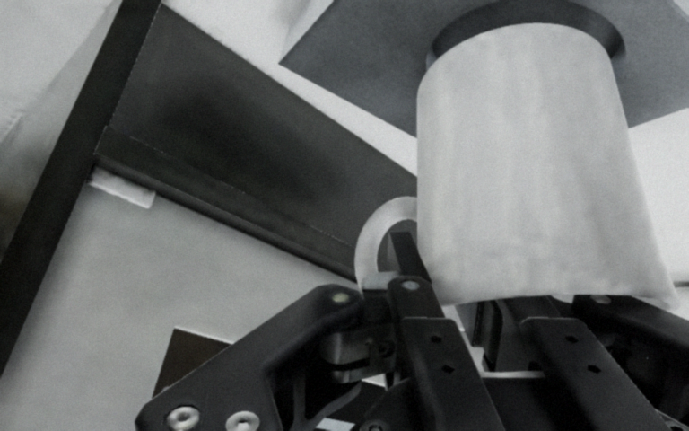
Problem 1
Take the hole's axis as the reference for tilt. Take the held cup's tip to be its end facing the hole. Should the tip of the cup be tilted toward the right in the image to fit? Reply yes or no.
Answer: yes
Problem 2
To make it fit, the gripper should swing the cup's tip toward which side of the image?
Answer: Right
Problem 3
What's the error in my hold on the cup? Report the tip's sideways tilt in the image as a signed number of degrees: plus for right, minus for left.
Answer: -10°
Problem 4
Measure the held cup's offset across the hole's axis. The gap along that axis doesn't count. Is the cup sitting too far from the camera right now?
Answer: No
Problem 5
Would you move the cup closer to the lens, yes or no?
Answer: No
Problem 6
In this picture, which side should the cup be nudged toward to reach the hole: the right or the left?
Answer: It should be nudged toward the right.
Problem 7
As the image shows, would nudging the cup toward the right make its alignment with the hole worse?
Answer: No
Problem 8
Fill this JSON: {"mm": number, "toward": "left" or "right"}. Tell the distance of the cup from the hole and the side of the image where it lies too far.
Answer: {"mm": 3.7, "toward": "left"}
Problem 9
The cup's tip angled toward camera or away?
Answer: toward
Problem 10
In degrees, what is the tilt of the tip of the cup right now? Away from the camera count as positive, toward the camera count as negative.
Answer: -3°
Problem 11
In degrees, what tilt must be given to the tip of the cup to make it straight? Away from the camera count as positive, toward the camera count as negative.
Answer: +3°
